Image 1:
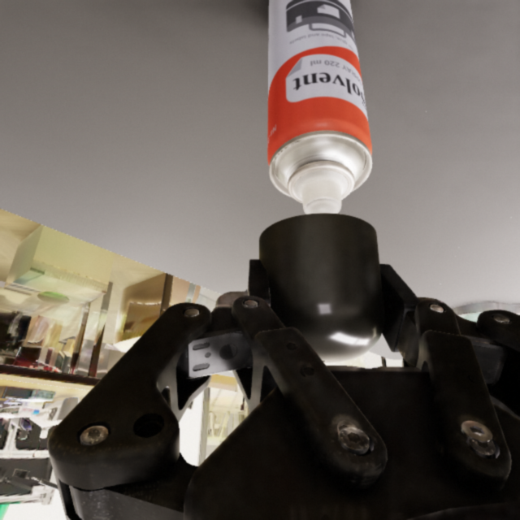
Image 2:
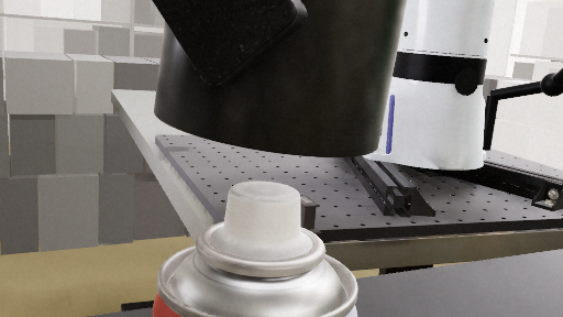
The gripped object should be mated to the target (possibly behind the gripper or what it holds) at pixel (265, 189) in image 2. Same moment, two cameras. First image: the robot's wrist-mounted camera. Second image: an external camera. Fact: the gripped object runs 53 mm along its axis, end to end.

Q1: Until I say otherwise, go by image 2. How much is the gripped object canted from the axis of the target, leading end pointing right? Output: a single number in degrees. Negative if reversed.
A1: -4.8
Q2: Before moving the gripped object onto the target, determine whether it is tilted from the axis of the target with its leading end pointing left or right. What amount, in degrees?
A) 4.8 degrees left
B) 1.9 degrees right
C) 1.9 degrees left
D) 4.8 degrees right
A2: A
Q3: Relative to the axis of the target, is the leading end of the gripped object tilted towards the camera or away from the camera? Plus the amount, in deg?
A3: away, 1.2 degrees
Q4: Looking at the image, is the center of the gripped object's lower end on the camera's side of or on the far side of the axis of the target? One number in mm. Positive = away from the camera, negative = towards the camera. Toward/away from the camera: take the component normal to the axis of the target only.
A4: -3.4
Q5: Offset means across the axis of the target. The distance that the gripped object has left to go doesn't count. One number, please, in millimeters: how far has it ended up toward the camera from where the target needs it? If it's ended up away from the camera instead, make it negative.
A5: +3.4 mm
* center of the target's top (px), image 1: [322, 209]
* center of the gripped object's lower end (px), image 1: [316, 240]
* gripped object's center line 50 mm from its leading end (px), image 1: [321, 353]
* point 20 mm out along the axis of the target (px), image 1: [324, 247]
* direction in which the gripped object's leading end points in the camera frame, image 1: [0.01, -0.93, 0.37]
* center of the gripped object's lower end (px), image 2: [267, 126]
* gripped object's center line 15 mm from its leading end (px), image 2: [277, 61]
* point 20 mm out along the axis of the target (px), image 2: [271, 108]
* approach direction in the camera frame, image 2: [-0.08, 0.97, 0.22]
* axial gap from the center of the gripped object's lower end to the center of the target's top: 16.3 mm
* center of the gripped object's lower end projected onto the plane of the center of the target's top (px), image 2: [262, 193]
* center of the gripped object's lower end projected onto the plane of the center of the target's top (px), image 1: [314, 210]
